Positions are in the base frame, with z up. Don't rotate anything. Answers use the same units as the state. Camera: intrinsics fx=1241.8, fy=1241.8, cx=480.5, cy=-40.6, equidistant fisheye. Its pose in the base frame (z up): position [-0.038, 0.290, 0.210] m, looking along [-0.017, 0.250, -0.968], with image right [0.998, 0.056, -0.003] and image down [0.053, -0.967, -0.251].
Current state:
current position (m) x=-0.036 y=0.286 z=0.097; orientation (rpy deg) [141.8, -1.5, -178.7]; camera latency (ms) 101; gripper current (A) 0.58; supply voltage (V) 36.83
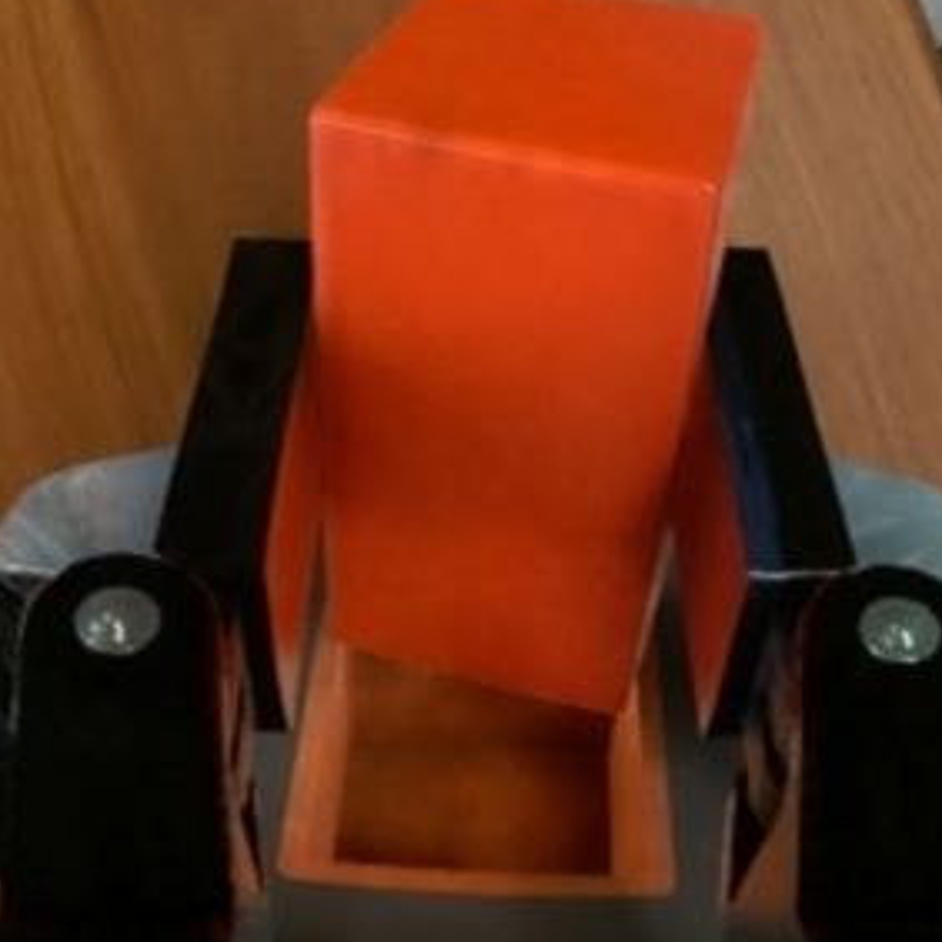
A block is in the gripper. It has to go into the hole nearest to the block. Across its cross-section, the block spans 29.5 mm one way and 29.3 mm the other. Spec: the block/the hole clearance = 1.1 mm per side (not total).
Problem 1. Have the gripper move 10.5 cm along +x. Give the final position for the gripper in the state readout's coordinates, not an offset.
x=0.069 y=0.286 z=0.097
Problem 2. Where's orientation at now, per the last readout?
[141.8, -1.5, -178.7]
